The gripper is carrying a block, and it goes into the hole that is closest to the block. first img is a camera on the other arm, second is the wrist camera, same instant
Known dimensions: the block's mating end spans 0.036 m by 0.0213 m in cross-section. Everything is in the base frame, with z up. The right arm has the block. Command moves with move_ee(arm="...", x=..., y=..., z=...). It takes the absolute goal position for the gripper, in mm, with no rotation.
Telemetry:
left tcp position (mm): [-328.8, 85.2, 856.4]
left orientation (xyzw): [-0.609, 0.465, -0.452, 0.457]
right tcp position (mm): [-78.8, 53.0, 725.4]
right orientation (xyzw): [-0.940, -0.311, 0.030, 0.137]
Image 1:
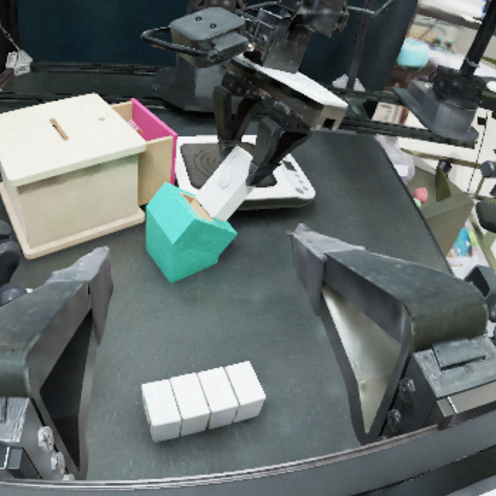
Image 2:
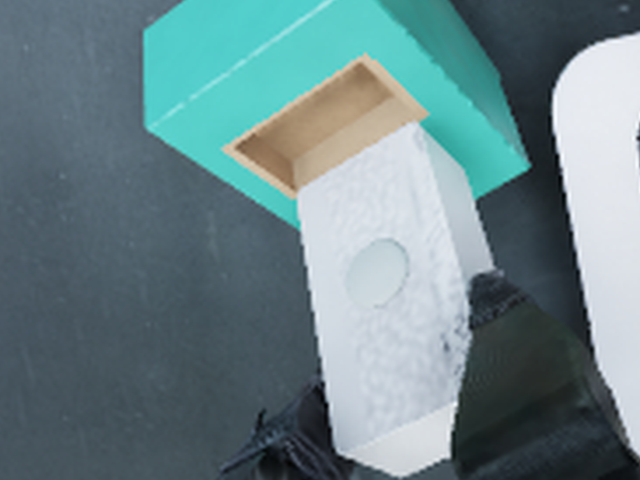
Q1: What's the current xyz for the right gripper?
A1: [-78.8, 53.0, 725.4]
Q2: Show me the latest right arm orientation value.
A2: [-0.940, -0.311, 0.030, 0.137]
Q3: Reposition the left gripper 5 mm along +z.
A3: move_ee(arm="left", x=-328.8, y=85.2, z=861.4)
